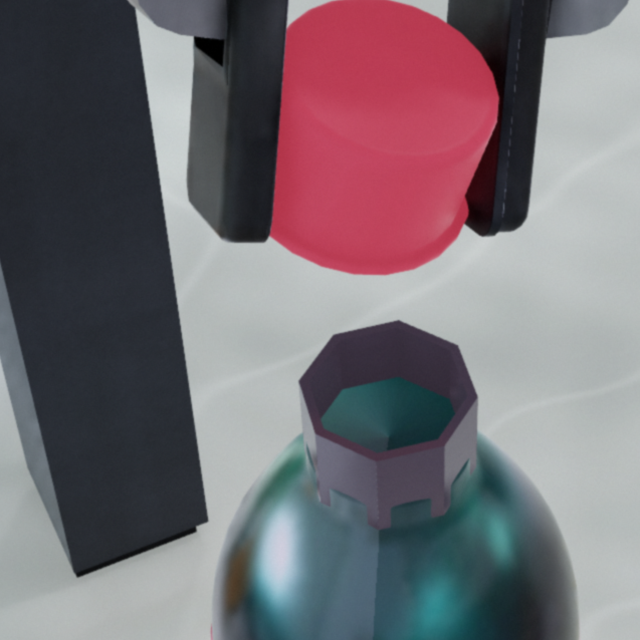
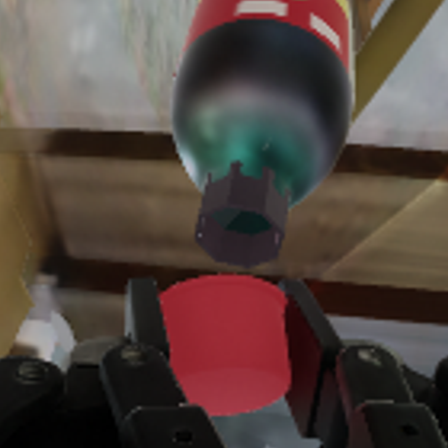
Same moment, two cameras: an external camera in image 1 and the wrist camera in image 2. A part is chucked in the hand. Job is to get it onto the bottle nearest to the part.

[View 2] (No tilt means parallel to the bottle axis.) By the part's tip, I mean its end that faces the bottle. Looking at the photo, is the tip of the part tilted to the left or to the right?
To the left.
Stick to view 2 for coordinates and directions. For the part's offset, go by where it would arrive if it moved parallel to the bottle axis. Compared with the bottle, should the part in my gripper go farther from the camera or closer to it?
It should go farther from the camera.
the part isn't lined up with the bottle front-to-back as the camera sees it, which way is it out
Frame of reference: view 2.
forward, toward the camera
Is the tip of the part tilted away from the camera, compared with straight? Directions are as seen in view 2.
No
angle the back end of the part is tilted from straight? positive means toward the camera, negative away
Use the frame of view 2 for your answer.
-7°
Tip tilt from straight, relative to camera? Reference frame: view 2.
7° toward the camera.
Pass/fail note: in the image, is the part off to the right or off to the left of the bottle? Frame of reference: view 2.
Off to the left
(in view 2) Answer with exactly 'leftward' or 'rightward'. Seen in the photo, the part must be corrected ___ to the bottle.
rightward
